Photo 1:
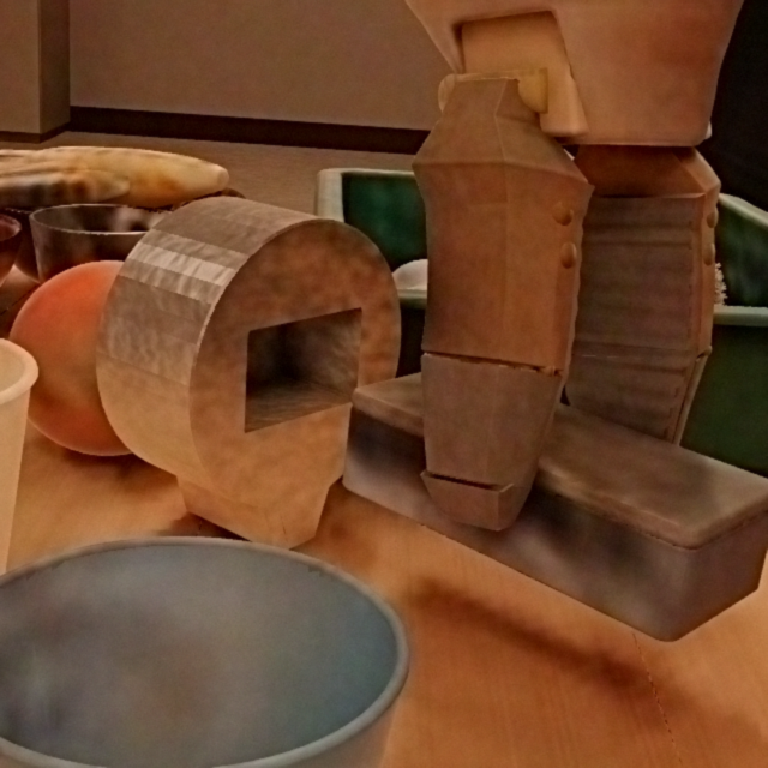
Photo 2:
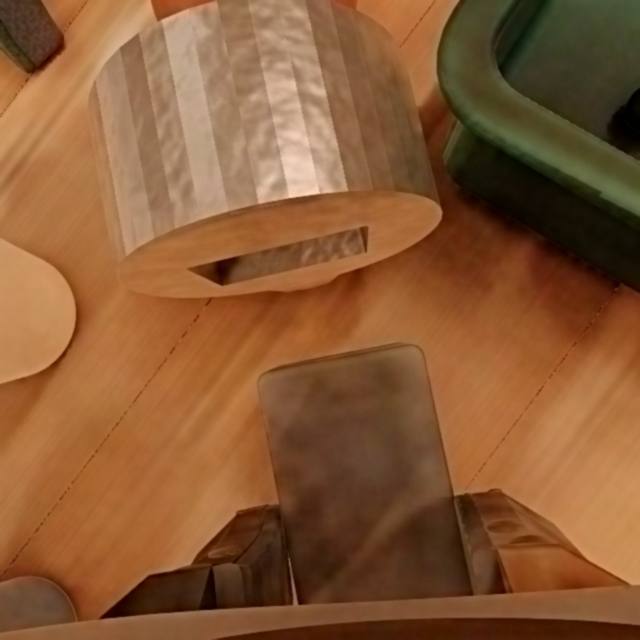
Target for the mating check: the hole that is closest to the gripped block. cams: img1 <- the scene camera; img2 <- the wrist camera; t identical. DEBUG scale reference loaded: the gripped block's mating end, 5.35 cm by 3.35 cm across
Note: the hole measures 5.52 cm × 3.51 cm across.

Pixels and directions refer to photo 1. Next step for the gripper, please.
Tilt the gripped block's back end 3° toward the top of the picture, pivoting on its leading end. Move the gripped block 6.8 mm toward the top of the picture and 13.7 mm to the near side. Then guide it straight in.
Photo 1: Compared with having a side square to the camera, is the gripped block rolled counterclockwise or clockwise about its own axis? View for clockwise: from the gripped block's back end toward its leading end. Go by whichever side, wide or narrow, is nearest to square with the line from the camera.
counterclockwise
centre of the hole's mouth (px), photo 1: [305, 368]
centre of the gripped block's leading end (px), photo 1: [397, 421]
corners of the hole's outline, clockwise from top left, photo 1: [247, 331], [362, 306], [356, 400], [244, 433]
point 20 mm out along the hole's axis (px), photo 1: [348, 382]
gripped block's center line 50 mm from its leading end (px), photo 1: [517, 472]
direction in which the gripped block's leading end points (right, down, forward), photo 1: [-0.74, -0.30, 0.61]
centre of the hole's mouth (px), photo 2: [285, 259]
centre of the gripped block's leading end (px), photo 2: [338, 355]
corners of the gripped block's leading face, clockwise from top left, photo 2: [256, 373], [274, 365], [405, 340], [419, 342]
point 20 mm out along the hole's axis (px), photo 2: [297, 319]
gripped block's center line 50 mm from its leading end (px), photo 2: [366, 499]
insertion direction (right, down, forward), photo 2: [-0.21, -0.97, 0.09]
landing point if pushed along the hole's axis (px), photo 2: [317, 260]
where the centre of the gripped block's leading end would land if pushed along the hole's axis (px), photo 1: [323, 395]
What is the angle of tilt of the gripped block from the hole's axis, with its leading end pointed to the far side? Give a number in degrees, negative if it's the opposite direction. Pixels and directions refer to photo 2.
-3
